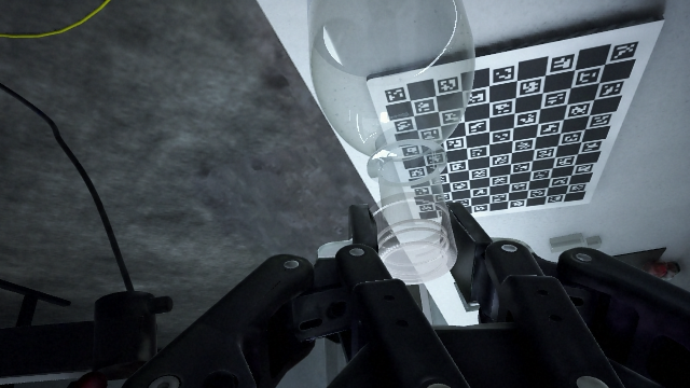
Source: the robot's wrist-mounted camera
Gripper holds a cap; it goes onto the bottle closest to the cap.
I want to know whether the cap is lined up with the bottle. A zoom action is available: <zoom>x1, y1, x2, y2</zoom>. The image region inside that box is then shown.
<zoom>310, 100, 490, 280</zoom>
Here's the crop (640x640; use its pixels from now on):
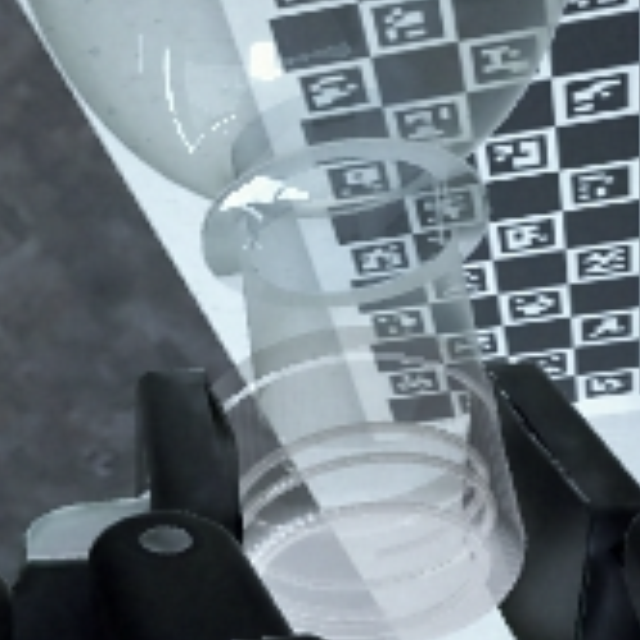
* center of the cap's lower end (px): [343, 422]
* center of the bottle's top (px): [346, 246]
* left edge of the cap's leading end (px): [195, 445]
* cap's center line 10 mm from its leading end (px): [356, 502]
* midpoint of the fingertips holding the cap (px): [333, 444]
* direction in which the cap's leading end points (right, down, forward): [-0.04, -0.76, 0.65]
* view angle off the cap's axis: 54°
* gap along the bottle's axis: 20 mm
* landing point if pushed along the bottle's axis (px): [319, 260]
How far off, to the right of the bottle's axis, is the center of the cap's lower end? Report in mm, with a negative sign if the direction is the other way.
-3
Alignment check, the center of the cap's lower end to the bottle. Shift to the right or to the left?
right
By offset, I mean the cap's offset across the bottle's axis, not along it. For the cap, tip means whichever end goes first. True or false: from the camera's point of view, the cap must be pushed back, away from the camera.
False
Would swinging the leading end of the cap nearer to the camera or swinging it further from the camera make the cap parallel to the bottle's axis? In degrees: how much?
nearer, 11°
